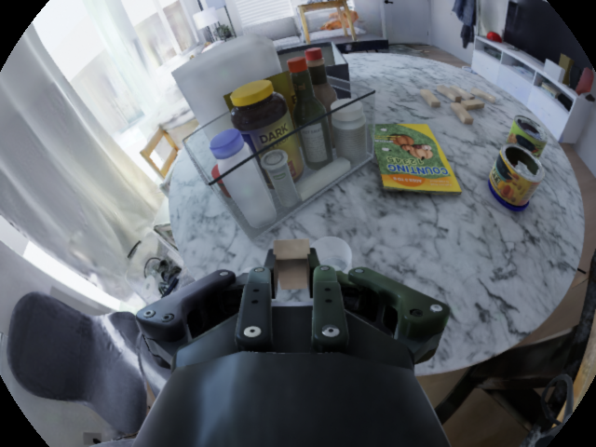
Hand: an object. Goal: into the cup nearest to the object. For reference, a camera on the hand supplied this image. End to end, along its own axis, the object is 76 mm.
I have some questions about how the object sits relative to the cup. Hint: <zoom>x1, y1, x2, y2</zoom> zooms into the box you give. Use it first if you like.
<zoom>210, 220, 390, 400</zoom>
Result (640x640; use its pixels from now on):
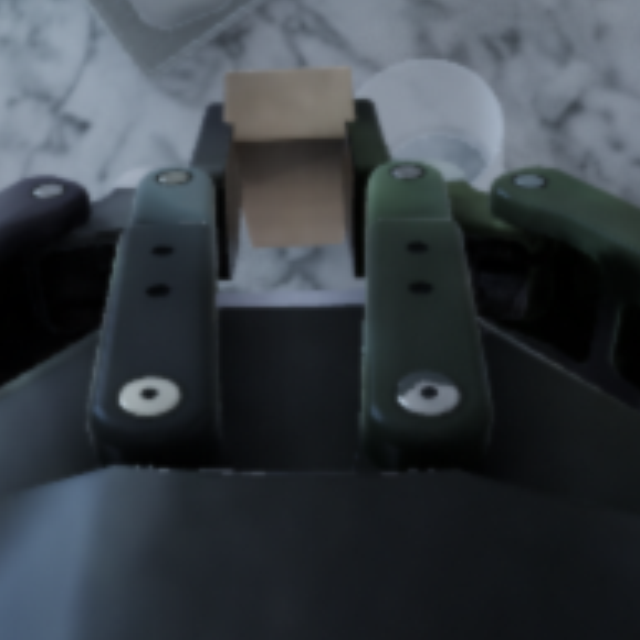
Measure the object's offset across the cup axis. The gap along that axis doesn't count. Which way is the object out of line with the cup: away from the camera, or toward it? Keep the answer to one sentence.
It is out of line toward the camera.
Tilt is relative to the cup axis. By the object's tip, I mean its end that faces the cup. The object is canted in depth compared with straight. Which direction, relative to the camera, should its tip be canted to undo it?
Toward the camera
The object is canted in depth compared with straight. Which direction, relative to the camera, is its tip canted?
Away from the camera
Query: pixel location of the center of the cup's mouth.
(422,127)
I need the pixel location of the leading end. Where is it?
(296,220)
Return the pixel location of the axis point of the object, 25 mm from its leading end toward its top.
(294,190)
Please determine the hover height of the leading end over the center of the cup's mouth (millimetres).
6.8
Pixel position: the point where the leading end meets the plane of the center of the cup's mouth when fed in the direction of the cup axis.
(301,228)
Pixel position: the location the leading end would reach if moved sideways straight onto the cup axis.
(420,117)
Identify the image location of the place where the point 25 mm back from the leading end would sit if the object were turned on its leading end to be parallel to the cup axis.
(273,186)
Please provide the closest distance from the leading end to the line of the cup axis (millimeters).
45.4
